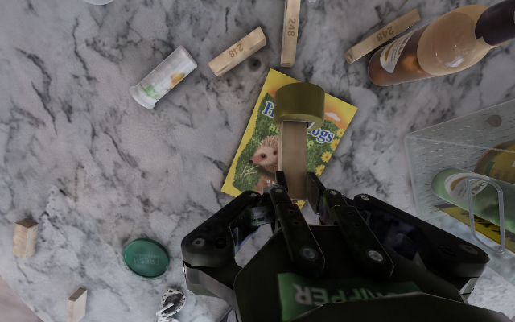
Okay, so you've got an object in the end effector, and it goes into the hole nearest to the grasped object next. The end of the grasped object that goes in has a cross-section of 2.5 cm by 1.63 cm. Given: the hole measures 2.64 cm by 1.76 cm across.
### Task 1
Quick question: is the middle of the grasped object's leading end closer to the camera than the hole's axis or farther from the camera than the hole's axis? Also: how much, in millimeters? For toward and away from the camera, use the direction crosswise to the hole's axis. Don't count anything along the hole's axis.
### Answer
Can't tell exactly from this view: probably between 5.0 mm closer and 7.0 mm farther. I'd look again from closer, or from another side.
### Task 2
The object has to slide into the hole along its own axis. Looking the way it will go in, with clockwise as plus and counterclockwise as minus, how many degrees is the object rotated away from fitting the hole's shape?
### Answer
+8°
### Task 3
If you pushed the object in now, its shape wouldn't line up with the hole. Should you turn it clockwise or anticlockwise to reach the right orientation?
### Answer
Turn it anticlockwise.
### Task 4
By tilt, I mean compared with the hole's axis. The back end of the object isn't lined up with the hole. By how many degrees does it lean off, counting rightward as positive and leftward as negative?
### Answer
+4°
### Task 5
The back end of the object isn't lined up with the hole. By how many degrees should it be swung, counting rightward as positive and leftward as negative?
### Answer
-4°
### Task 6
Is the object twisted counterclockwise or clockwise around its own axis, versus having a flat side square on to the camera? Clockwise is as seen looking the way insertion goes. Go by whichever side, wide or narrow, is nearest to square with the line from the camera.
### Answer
clockwise
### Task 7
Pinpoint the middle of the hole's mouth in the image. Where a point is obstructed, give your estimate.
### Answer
(297, 124)
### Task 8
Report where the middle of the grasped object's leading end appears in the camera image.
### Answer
(292, 124)
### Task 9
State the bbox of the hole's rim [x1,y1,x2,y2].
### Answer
[283, 120, 312, 128]
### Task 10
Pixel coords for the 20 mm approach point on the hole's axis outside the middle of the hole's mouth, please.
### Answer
(296, 142)
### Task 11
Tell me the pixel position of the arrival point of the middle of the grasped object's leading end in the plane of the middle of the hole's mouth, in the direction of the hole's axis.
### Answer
(292, 123)
